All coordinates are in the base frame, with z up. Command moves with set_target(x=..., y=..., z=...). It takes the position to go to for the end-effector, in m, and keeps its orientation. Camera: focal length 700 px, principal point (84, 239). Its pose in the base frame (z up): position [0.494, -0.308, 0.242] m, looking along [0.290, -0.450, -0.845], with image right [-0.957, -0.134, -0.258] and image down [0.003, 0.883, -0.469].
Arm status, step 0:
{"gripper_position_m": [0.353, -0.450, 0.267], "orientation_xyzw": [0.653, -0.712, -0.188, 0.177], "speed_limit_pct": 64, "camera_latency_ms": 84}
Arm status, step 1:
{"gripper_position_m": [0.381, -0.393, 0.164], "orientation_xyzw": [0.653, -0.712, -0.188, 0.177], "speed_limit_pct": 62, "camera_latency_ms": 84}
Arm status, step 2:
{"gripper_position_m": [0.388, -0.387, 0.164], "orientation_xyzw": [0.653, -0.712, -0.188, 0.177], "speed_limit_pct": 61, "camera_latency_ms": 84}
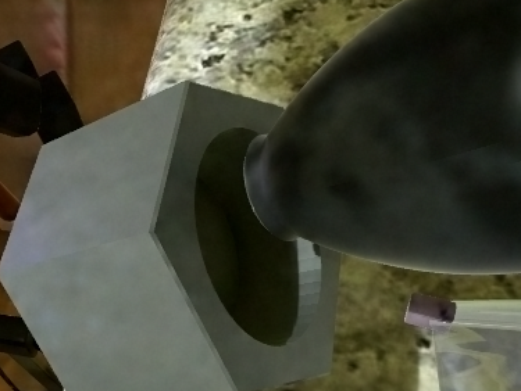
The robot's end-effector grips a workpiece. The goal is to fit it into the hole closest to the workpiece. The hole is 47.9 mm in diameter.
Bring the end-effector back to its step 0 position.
set_target(x=0.353, y=-0.450, z=0.267)

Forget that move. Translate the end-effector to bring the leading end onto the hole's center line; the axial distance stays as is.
set_target(x=0.389, y=-0.376, z=0.164)

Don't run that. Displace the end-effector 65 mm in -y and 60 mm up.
set_target(x=0.388, y=-0.452, z=0.224)
